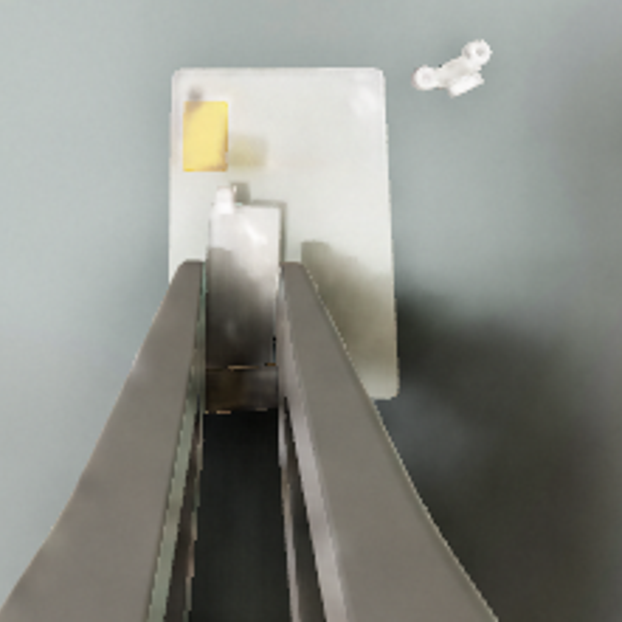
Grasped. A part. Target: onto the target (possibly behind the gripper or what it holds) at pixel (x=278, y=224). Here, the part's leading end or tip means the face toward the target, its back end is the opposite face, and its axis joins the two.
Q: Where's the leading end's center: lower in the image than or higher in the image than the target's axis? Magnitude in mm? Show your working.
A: Leading end at (241,300), target at (278,224)
Gap along the axis ≈ 2.0 mm
Pushed straight on, it lands at (241,296)
Its miss has a component of 73.1 px toward the bottom of the picture
Scale that way ≈ 6.68 px/mm
Offset = 73.1 / 6.68 = 10.9 mm
=> 10.9 mm lower

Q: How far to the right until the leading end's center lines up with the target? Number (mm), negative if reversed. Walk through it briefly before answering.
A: Leading end at (241,300), target at (278,224)
Gap along the axis ≈ 2.0 mm
Pushed straight on, it lands at (241,296)
Its miss has a component of 38.5 px to the left
Scale that way ≈ 6.44 px/mm
Offset = 38.5 / 6.44 = 6.0 mm
=> +6.0
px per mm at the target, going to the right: 6.4
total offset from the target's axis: 12.5 mm
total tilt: 1°
